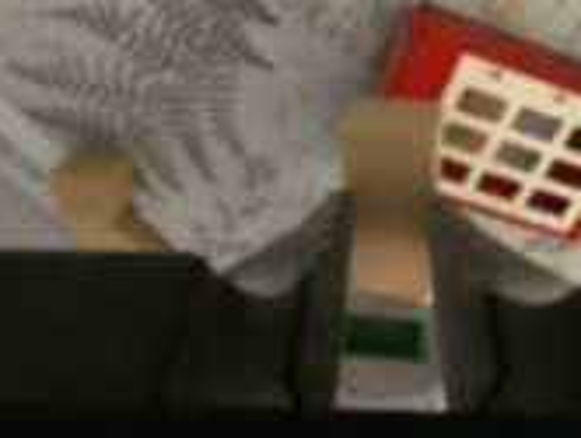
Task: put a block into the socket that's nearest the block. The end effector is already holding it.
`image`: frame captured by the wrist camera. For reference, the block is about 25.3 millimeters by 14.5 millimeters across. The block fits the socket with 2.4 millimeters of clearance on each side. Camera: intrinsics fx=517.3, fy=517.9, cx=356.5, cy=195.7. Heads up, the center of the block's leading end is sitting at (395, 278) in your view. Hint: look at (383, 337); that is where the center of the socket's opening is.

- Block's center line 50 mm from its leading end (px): (392, 183)
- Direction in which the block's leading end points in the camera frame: [0.07, 0.67, 0.74]
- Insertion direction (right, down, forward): [-0.09, 0.82, 0.56]
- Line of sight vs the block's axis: 33 deg
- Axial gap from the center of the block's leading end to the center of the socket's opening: 37 mm
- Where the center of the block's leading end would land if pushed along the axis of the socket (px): (382, 346)

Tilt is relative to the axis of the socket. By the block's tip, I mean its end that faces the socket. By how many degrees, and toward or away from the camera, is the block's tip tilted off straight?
15 degrees, away from the camera.

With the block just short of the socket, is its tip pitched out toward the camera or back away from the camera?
Back away from the camera

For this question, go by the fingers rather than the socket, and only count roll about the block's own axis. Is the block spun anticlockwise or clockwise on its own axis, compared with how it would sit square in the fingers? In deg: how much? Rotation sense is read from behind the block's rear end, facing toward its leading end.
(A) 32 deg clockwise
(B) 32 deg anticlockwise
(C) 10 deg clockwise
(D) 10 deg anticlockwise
C

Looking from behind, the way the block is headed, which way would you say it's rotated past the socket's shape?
Clockwise.

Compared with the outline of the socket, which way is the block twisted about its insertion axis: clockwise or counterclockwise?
It's twisted clockwise.

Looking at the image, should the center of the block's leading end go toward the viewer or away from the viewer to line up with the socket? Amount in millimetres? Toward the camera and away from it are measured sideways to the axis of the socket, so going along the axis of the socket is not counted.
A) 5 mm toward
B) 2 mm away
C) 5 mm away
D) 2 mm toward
C

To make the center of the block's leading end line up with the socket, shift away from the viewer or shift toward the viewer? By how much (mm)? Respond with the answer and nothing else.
Away, 5 mm

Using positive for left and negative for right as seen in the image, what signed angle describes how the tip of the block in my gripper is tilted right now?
-7°

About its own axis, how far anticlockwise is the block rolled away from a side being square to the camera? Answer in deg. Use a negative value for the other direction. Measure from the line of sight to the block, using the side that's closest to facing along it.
-11
